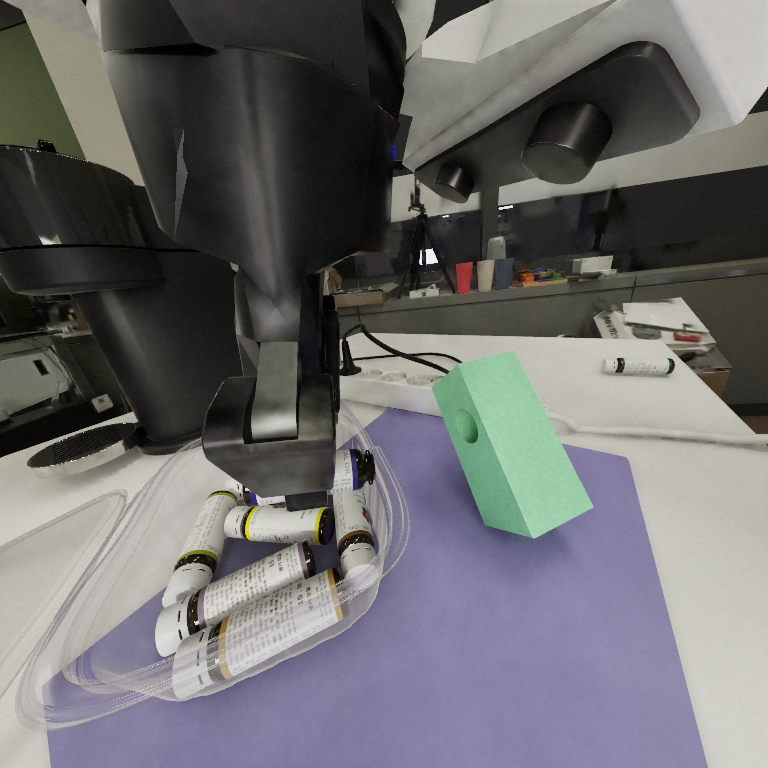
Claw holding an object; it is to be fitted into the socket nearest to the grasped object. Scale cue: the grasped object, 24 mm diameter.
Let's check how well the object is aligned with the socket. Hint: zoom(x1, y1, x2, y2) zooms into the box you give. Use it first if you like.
zoom(280, 350, 520, 590)
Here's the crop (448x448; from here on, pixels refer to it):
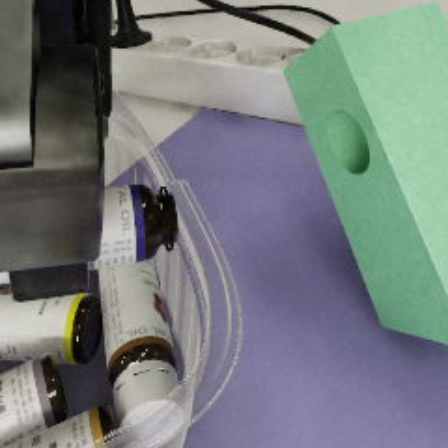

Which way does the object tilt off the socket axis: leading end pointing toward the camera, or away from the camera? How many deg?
0°

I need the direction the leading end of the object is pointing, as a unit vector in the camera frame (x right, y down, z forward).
[0.97, -0.06, 0.24]

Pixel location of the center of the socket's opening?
(347, 141)

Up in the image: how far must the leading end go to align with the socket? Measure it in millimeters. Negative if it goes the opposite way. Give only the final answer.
6

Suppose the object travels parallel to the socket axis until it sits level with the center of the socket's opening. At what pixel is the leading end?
(353, 156)

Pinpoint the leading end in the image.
(173, 217)

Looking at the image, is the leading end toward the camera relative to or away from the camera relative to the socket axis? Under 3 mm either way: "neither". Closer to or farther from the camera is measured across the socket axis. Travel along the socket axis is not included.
neither

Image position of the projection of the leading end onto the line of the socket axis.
(168, 200)

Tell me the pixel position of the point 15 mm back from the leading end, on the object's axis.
(127, 223)

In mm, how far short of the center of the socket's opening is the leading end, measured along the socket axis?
72 mm

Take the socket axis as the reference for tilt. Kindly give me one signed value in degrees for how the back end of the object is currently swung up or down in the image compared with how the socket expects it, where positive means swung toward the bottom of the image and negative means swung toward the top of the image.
-10°

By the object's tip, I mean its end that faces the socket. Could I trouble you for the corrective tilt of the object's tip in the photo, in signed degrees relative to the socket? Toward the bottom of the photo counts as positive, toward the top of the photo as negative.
-10°
